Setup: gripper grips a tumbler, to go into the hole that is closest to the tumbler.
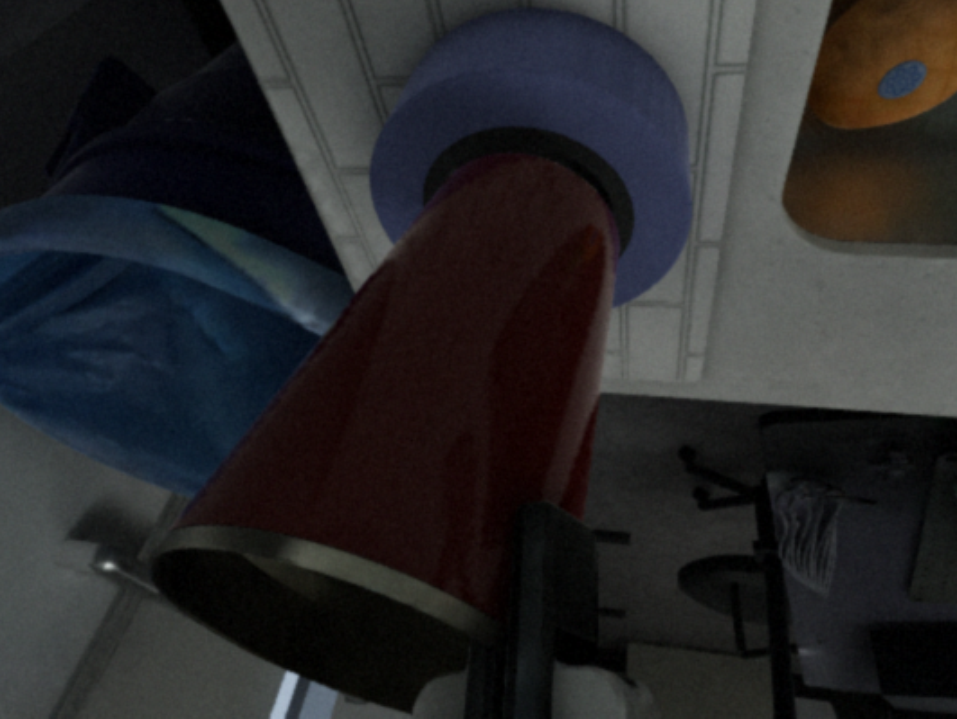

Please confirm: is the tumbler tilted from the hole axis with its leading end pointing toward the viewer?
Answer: no
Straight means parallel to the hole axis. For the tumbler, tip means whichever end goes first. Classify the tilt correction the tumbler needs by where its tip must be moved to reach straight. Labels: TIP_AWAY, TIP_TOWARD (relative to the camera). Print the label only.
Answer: TIP_TOWARD
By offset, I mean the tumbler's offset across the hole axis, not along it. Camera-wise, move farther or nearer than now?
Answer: Farther
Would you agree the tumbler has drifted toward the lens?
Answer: Yes
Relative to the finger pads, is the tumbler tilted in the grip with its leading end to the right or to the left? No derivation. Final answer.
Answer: right
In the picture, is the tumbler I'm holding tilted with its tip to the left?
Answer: No
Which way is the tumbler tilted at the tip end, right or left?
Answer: Right
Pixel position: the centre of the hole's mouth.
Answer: (527, 217)
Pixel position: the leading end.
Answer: (525, 234)
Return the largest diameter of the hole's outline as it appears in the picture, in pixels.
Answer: 175 px
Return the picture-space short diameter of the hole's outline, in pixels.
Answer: 129 px
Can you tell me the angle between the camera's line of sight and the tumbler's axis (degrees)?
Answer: 41 degrees
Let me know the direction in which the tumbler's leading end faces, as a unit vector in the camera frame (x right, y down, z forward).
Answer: [0.24, -0.66, 0.71]
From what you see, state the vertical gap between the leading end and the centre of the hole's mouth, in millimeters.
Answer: 31.2 mm
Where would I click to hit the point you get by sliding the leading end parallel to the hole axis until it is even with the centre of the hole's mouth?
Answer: (537, 181)
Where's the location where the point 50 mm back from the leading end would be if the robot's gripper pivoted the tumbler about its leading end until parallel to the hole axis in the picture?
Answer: (501, 343)
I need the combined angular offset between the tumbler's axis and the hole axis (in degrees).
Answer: 8 degrees
